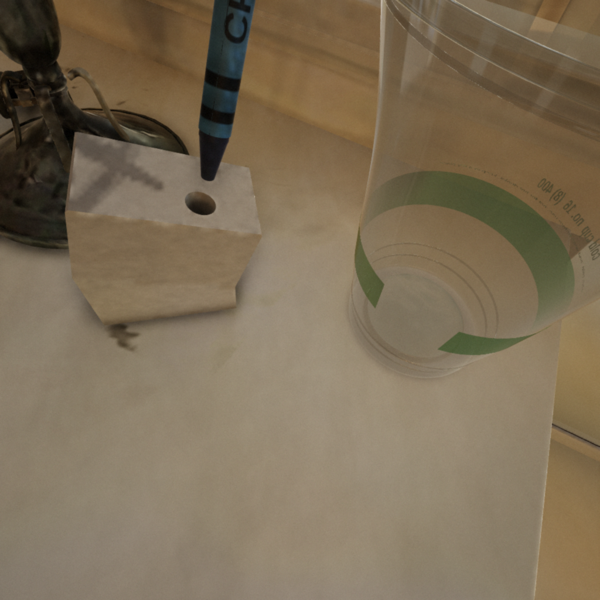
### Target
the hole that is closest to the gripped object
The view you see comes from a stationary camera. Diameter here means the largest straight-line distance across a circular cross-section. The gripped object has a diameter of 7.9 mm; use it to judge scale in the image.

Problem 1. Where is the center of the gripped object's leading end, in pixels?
[207, 178]

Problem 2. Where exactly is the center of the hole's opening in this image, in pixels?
[200, 203]

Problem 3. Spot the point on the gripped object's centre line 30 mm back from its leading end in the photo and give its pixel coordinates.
[227, 48]

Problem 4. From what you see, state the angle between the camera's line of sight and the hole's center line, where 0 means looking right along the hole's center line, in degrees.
45.5 deg

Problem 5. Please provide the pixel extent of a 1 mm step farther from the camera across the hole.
2.5

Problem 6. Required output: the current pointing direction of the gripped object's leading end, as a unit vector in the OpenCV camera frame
[-0.30, 0.73, 0.61]

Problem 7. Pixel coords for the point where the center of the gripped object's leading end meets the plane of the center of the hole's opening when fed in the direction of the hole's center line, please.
[200, 203]

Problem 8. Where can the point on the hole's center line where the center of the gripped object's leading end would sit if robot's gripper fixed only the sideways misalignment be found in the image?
[208, 178]

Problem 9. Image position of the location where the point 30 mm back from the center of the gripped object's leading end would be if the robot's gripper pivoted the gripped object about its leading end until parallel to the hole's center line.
[240, 68]

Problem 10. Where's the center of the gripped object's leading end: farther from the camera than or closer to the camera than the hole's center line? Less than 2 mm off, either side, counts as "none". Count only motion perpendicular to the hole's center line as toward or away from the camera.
none

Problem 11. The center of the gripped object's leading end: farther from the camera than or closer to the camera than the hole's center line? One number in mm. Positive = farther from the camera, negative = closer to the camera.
0

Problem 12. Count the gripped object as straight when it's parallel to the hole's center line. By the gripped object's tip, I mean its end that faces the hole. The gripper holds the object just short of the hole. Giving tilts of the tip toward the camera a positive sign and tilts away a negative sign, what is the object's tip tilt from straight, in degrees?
+16.3°

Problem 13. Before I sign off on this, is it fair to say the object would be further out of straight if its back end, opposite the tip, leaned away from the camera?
Yes
